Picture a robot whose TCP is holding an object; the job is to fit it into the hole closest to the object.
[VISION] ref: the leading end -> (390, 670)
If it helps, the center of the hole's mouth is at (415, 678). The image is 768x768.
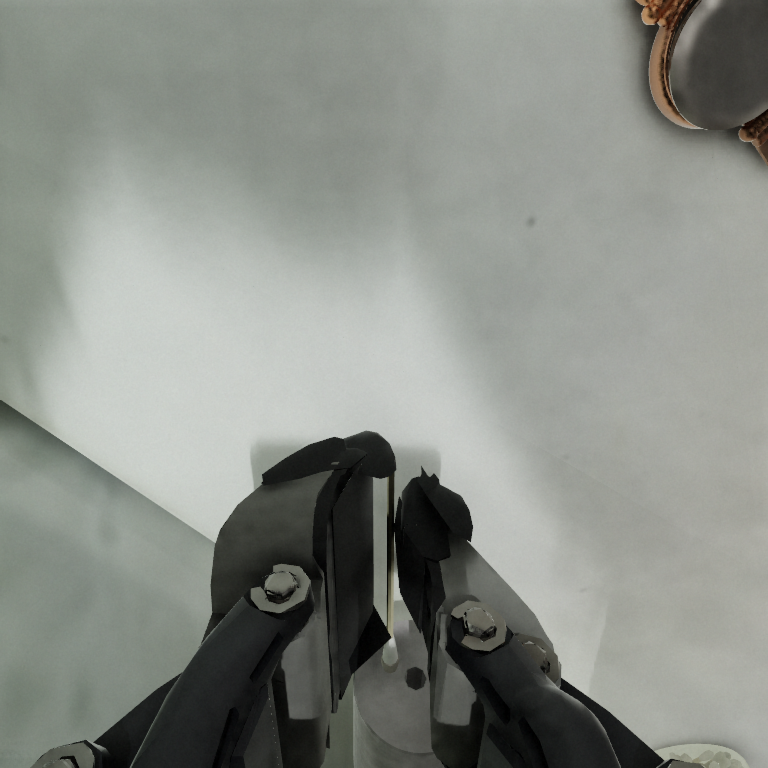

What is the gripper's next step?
Tilt the object's rear end 4° right and 14° toward the camera, pivoting on its leading end. Shift the object 8.2 mm right and 1.6 mm away from the camera. Then push it straight in.
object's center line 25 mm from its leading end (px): (390, 602)
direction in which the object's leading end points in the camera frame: [0.00, 0.97, 0.24]
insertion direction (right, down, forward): [-0.03, 0.88, 0.47]
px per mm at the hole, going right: 3.2
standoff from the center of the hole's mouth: 4.9 mm
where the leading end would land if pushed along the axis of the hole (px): (389, 679)
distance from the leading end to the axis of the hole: 8.3 mm
